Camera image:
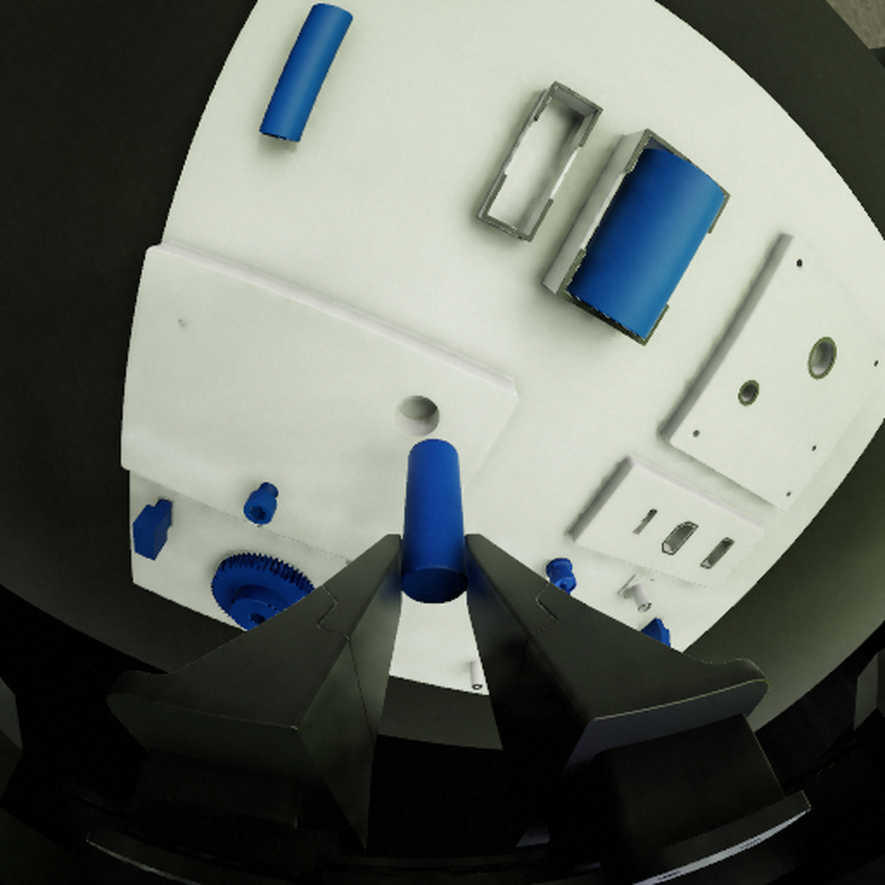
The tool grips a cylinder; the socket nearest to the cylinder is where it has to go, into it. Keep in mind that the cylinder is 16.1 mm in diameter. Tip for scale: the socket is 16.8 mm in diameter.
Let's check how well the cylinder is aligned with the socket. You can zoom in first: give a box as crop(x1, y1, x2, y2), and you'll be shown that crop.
crop(250, 350, 580, 680)
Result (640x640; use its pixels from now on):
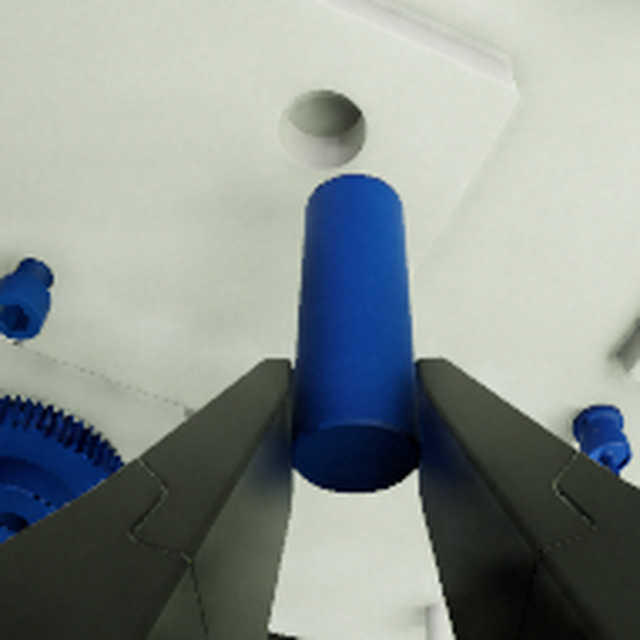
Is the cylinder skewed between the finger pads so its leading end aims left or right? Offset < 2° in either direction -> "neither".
neither
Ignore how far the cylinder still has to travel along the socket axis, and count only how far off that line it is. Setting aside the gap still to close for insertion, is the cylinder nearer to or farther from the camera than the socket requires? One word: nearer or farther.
farther
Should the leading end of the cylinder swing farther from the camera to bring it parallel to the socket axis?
yes
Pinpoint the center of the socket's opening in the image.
(321, 131)
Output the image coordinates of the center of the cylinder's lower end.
(354, 211)
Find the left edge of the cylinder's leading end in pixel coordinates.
(305, 210)
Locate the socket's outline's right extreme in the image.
(366, 132)
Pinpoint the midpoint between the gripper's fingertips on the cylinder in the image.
(355, 379)
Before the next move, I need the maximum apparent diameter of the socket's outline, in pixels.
89 px
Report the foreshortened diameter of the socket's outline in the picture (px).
79 px
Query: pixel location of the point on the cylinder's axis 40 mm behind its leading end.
(355, 403)
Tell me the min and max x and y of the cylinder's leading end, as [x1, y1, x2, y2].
[305, 171, 403, 248]
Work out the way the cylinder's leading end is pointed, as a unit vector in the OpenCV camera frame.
[-0.02, -0.59, 0.81]
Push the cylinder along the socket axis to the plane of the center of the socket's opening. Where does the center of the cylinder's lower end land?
(354, 138)
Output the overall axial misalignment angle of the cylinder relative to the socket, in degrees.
6°
